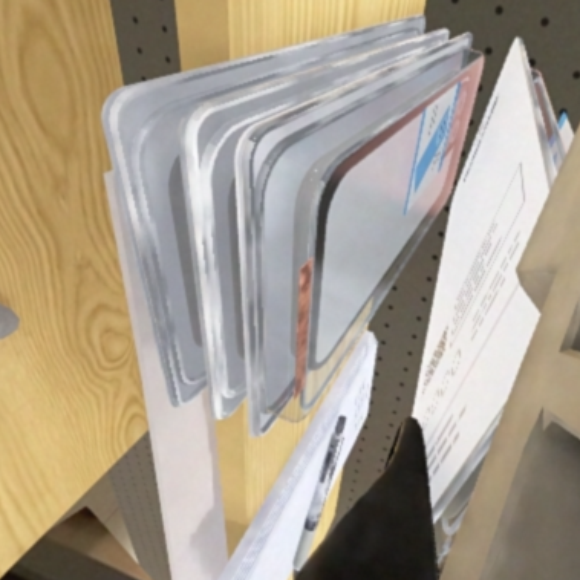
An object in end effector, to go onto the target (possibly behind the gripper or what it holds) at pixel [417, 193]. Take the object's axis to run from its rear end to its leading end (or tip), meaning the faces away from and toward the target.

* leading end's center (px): [472, 213]
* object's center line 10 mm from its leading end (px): [496, 221]
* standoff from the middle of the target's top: 25.3 mm
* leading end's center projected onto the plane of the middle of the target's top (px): [412, 193]
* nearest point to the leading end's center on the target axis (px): [474, 212]

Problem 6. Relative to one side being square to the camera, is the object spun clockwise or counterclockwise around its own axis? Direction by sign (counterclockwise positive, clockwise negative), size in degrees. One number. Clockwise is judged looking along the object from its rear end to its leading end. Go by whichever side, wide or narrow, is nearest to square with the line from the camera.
30.9

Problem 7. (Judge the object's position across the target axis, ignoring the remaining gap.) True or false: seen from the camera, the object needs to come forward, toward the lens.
False

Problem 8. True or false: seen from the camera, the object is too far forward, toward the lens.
True

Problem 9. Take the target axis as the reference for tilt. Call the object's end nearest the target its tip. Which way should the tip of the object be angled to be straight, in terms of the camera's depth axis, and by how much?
Away from the camera, 12.3°
